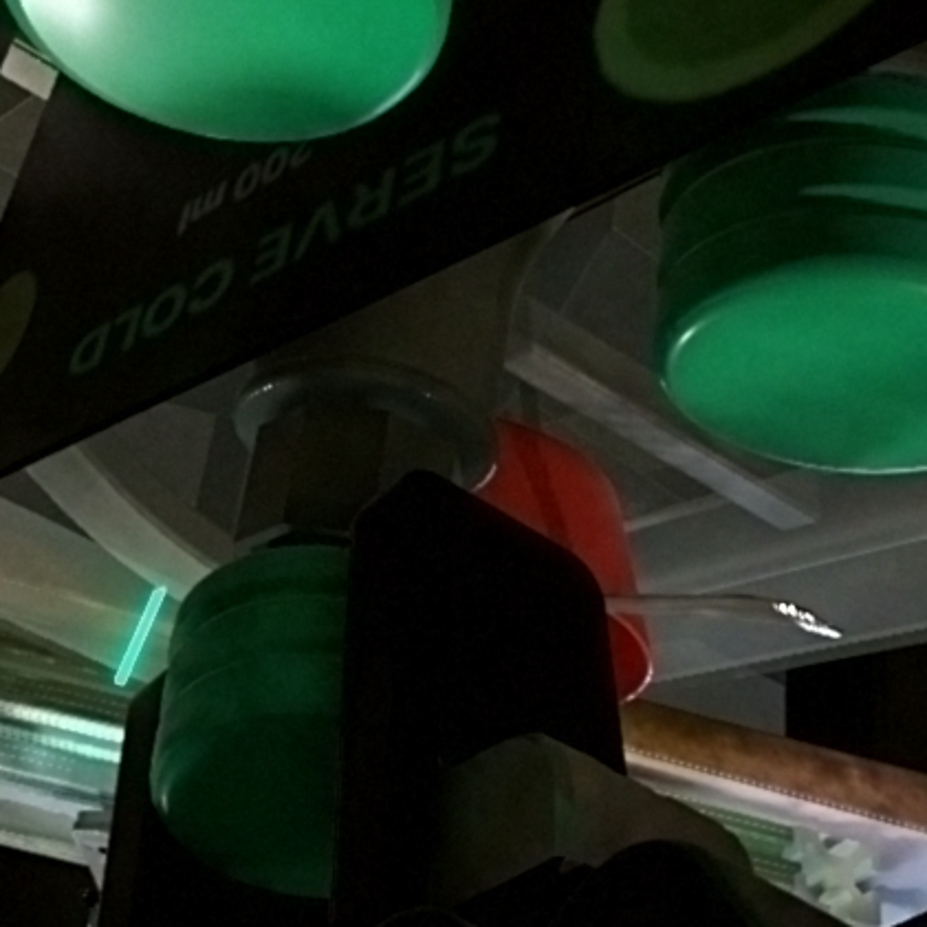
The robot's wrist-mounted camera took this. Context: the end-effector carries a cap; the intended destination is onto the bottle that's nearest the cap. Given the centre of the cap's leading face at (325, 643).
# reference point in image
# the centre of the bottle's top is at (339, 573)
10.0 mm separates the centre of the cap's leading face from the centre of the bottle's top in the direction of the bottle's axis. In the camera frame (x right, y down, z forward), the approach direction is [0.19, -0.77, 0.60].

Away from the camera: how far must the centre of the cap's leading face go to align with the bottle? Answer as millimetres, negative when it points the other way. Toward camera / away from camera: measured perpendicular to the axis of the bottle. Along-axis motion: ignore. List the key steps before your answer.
Leading end at (325, 643), bottle at (339, 573)
Gap along the axis ≈ 10.0 mm
Pushed straight on, it lands at (344, 531)
Its miss has a component of 42.7 px towards the camera
Scale that way ≈ 4.53 px/mm
Offset = 42.7 / 4.53 = 9.4 mm
So: 9.4
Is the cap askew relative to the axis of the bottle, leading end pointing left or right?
left
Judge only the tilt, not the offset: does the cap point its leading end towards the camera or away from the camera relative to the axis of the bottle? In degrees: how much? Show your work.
If it were straight, the cap would be seen about 70° from end-on
It's seen about 53° from end-on
Its back end leans 70 - 53 = 17° towards the camera, so its leading end points away from the camera
So: away, 17°
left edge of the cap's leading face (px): (173, 623)
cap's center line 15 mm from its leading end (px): (313, 809)
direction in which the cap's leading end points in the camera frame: [0.09, -0.58, 0.81]
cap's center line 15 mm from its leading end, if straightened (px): (292, 830)
